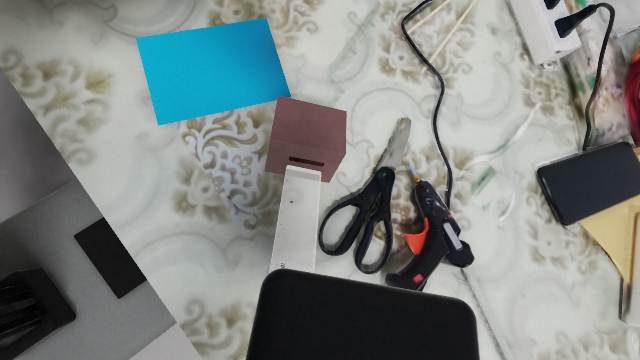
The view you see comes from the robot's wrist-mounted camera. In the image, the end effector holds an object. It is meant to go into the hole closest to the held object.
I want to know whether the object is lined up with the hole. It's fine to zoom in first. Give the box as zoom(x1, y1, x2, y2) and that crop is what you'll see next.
zoom(230, 150, 400, 320)
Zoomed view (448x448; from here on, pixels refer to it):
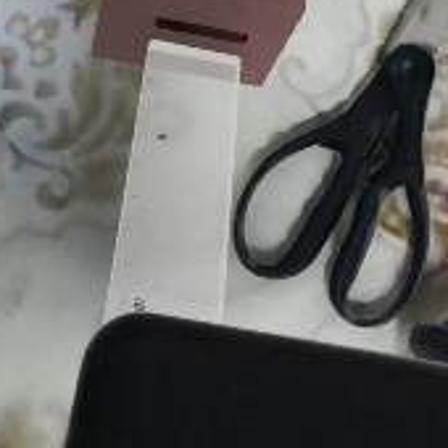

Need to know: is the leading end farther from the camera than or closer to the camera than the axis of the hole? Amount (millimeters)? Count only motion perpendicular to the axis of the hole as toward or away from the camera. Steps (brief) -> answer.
Leading end at (194, 52), hole at (201, 30)
Gap along the axis ≈ 8.2 mm
Pushed straight in, it lands at (196, 31)
Its miss has a component of 1.3 px farther from the camera
Scale that way ≈ 1.69 px/mm
Offset = 1.3 / 1.69 = 0.8 mm
Final answer: 0.8 mm farther

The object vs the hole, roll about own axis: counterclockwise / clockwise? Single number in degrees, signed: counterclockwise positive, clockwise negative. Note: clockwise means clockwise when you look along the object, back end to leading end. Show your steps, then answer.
Across its leading end, its midline runs from (149, 43) to (239, 61)
Matched to the hole, that would run from (149, 43) to (239, 61)
So it's rolled about 0°
Final answer: 0

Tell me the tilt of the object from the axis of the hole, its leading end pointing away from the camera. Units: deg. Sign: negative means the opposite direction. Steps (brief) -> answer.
If it were straight, the object would be seen about 58° from end-on
It's seen about 52° from end-on
Its back end leans 58 - 52 = 6° closer to the camera, so its leading end points farther from the camera
Final answer: 6
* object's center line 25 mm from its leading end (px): (187, 116)
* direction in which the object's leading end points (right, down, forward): [0.06, -0.81, 0.59]
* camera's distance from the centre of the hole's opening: 25.8 cm
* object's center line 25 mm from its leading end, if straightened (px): (187, 120)
